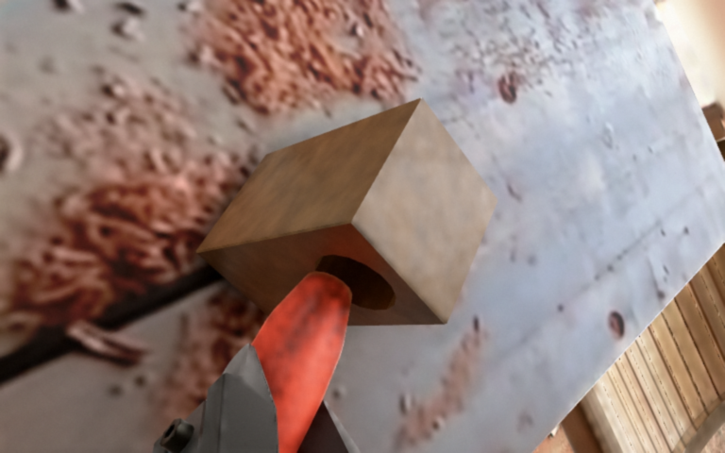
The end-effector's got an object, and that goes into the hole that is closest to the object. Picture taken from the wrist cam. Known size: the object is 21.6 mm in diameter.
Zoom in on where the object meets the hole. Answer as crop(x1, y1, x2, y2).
crop(210, 190, 420, 400)
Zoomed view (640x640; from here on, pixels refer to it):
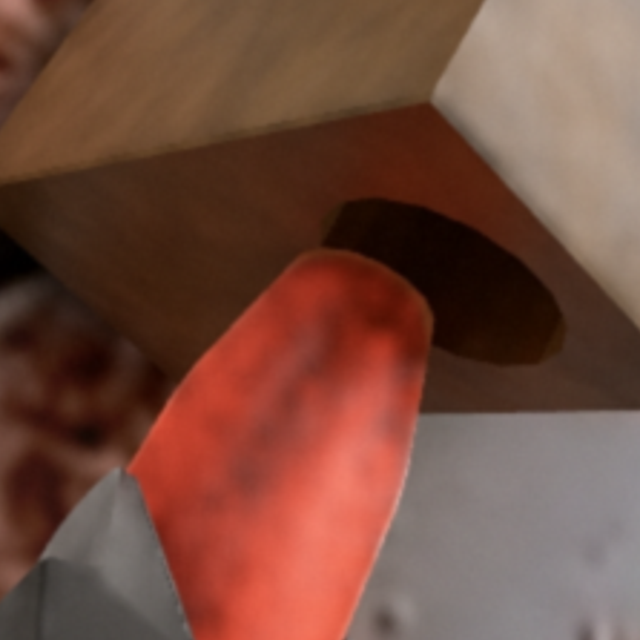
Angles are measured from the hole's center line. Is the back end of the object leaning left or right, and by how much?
Right, 2°
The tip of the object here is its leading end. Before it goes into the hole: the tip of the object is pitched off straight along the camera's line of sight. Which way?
Away from the lens
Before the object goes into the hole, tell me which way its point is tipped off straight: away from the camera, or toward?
Away
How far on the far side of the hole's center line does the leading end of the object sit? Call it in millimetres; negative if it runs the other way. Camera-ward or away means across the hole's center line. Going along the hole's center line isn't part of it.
1.7
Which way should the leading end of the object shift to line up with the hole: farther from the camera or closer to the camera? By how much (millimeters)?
Closer, 1.7 mm
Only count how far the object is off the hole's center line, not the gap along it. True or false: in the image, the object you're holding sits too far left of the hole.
True
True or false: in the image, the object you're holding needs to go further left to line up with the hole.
False
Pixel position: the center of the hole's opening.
(440, 285)
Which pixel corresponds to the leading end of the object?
(361, 298)
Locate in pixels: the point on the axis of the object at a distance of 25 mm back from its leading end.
(240, 538)
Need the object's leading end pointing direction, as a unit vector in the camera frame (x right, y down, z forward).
[0.36, -0.72, 0.59]
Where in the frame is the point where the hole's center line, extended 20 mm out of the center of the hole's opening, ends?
(340, 474)
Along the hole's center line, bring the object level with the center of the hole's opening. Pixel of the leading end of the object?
(381, 262)
